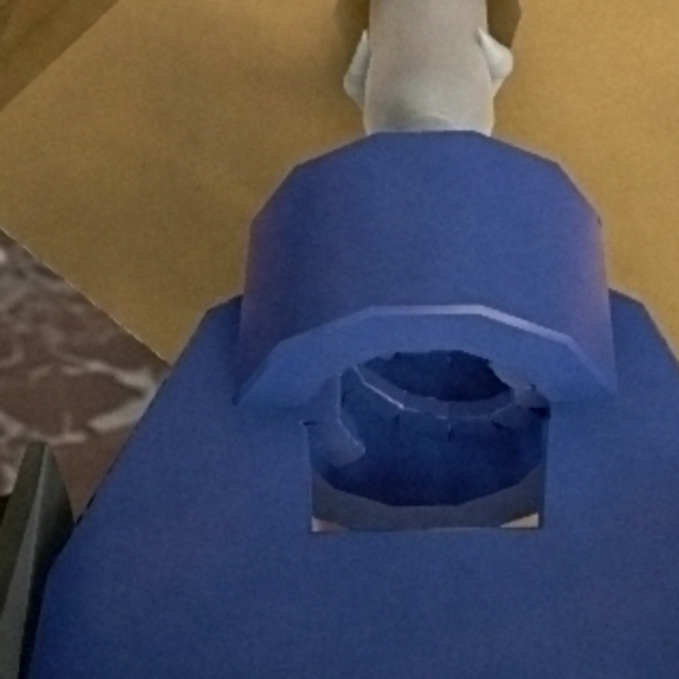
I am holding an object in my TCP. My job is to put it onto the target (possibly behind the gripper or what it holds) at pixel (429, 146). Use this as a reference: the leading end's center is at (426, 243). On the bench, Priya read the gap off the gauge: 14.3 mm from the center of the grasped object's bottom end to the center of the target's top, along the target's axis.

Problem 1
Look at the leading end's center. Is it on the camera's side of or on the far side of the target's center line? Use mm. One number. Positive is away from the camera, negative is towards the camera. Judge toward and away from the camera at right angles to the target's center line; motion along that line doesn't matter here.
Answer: -2.6

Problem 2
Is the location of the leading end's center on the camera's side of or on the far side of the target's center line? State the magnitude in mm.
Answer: 2.6 mm to the camera's side

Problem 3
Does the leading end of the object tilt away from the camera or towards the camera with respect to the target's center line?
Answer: towards

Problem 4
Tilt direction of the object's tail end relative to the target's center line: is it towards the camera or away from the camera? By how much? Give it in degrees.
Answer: 16° away

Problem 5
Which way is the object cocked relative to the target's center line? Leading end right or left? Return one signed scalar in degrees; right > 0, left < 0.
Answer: 0

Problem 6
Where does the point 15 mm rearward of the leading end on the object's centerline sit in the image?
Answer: (425, 478)

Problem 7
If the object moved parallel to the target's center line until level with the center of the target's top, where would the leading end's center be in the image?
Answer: (426, 113)
